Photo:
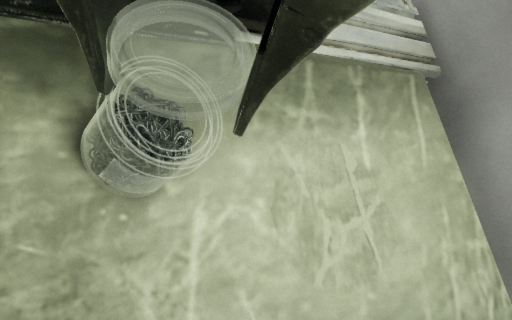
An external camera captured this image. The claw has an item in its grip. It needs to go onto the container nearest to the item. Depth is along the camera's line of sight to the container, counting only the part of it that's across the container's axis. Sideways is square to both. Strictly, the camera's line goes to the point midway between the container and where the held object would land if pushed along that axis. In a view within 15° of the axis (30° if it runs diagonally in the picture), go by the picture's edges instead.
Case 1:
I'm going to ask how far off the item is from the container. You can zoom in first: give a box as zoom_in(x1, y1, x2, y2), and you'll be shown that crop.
zoom_in(40, 0, 340, 300)
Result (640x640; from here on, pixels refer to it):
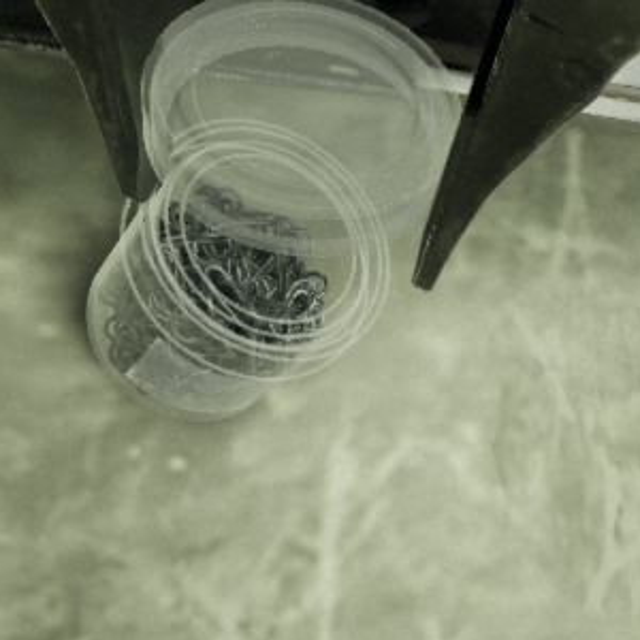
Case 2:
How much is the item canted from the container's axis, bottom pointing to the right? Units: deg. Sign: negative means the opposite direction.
21
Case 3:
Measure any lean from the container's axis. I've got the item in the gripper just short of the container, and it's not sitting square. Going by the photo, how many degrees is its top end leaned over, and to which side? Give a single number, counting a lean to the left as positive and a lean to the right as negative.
21°
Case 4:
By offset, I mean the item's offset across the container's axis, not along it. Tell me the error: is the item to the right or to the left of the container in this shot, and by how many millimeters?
To the left, 8.5 millimeters
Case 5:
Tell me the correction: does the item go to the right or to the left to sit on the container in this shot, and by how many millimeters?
To the right, 8.5 millimeters
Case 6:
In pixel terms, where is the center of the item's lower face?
(302, 137)
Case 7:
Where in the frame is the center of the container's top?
(273, 235)
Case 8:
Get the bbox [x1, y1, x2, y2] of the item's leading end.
[144, 33, 449, 258]
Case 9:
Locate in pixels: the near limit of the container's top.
(212, 307)
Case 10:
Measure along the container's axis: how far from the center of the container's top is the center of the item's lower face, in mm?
30.8 mm
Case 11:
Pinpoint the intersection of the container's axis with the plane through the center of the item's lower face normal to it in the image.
(338, 164)
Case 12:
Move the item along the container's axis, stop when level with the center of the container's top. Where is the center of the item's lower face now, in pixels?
(241, 211)
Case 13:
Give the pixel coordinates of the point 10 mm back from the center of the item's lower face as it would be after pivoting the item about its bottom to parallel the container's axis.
(325, 109)
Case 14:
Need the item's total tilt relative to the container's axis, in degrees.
21°
